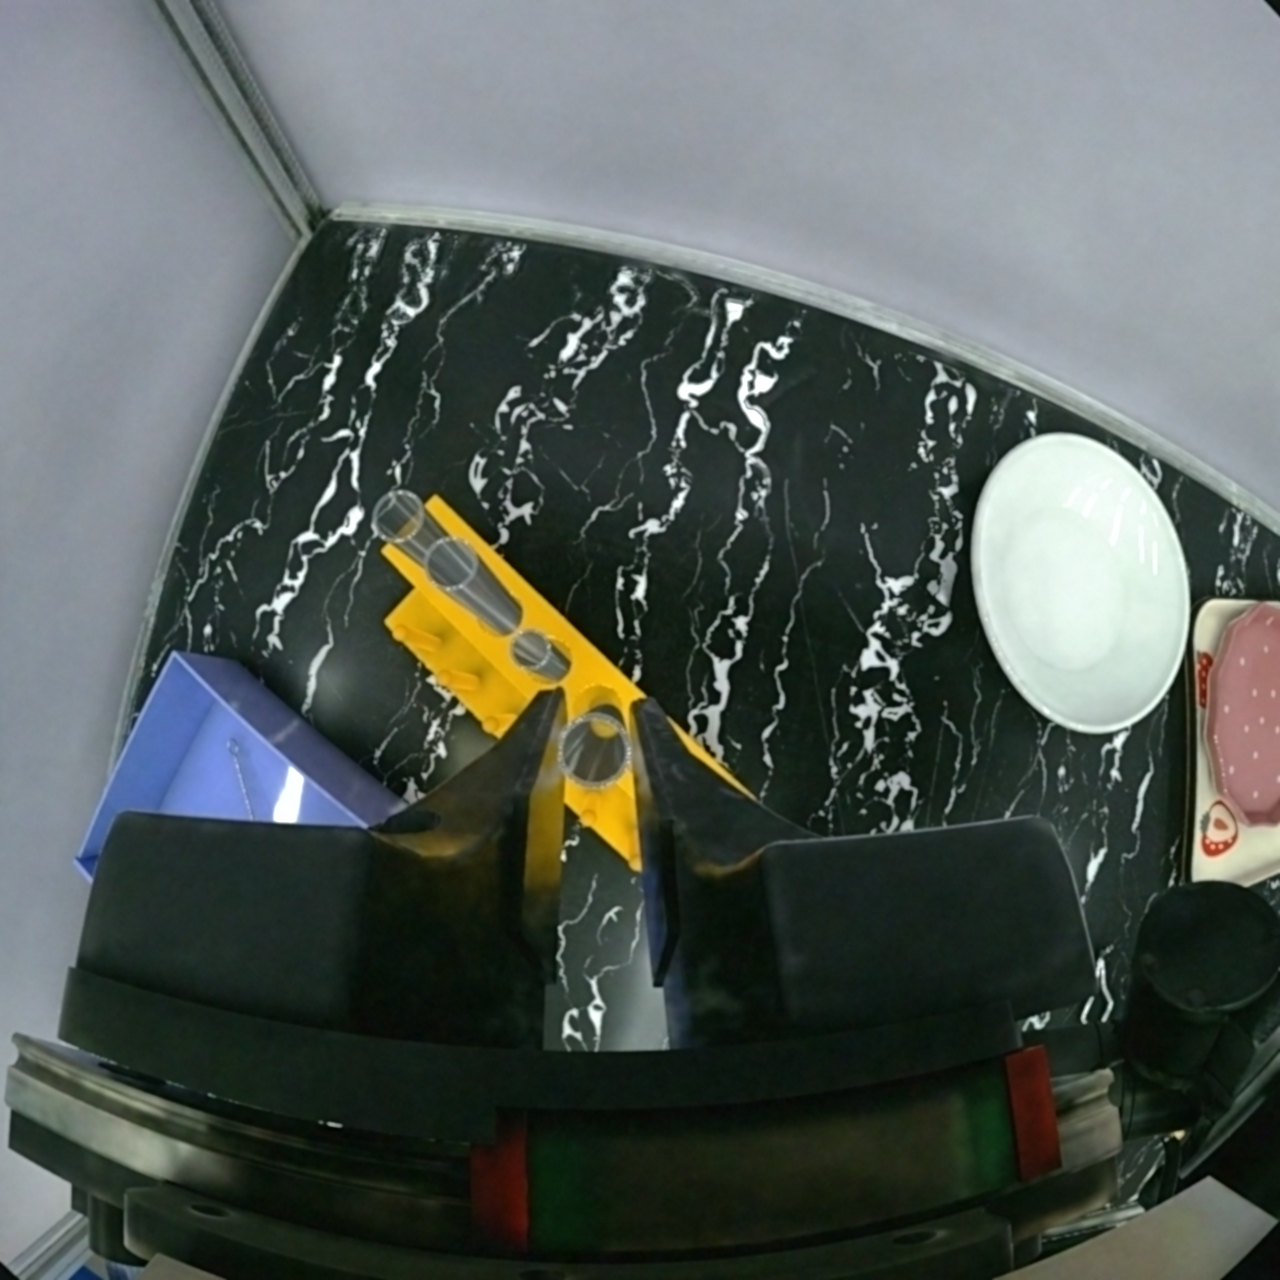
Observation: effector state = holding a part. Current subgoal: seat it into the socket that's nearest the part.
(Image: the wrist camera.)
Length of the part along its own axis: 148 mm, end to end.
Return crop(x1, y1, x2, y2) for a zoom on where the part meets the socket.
crop(530, 670, 660, 800)
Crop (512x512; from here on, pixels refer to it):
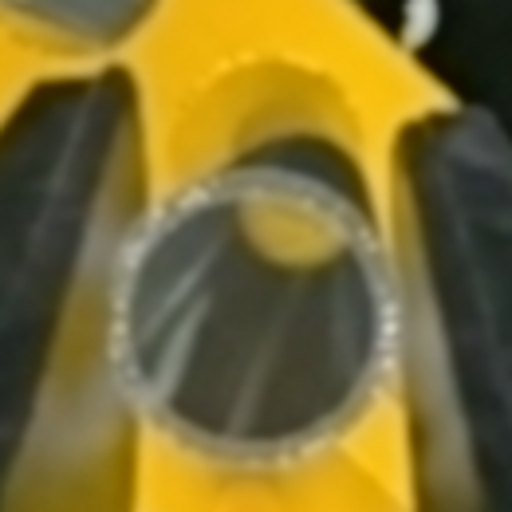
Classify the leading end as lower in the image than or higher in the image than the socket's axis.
lower
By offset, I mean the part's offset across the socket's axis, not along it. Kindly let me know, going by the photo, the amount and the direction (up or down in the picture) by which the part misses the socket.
Down, 5.3 mm
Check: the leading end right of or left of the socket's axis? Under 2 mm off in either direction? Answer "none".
right
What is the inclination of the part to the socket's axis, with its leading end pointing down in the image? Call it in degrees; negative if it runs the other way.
-1.1
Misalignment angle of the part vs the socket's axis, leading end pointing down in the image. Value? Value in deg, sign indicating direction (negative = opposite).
-1.1
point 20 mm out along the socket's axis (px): [263, 150]
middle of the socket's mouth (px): [268, 149]
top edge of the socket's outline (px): [268, 55]
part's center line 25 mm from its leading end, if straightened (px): [297, 205]
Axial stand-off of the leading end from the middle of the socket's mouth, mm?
Hard to tell when looking along the axis: roughly 10 to 42 mm. A side view would help.
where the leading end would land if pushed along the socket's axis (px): [304, 195]
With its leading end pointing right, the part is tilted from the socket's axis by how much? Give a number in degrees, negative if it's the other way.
0.1
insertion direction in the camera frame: [-0.04, 0.10, 0.99]
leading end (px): [301, 200]
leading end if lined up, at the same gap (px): [262, 150]
